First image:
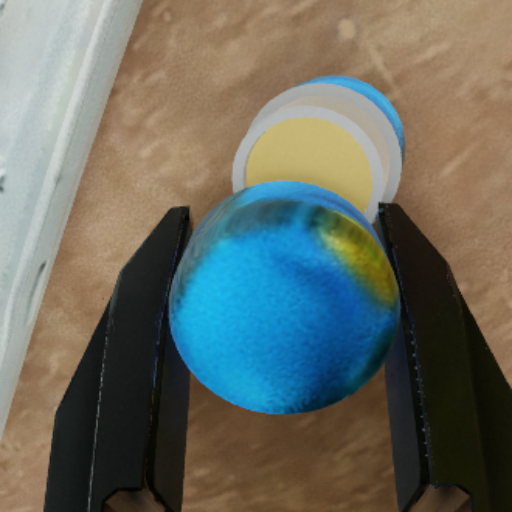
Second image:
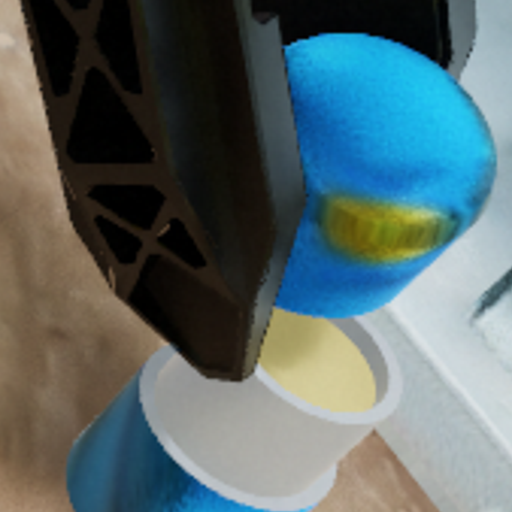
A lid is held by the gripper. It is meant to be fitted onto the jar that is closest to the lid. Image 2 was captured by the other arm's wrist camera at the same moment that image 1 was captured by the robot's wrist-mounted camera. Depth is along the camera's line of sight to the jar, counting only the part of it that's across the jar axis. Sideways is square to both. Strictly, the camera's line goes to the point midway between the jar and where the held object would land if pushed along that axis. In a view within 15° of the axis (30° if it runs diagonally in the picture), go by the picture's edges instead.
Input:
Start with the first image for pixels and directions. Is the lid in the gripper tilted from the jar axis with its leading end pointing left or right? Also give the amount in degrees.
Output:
left, 9 deg
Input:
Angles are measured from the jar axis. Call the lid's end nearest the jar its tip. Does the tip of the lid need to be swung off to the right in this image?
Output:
Yes.
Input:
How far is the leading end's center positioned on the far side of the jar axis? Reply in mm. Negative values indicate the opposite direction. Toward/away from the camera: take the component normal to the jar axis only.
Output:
13
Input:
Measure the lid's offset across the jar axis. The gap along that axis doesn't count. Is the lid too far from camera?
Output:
Yes
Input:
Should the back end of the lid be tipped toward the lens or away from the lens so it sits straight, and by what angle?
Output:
Away from the lens, 7°
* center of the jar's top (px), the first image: (306, 181)
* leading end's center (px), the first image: (284, 278)
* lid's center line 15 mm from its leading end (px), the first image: (284, 310)
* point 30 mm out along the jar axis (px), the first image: (270, 228)
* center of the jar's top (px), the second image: (314, 347)
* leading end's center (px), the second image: (296, 218)
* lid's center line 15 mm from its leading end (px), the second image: (362, 147)
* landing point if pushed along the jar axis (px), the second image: (240, 280)
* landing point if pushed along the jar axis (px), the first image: (297, 255)
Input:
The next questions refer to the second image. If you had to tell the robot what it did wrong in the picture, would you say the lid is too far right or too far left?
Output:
I'd say it's too far left.
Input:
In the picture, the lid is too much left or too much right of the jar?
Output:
Too much left
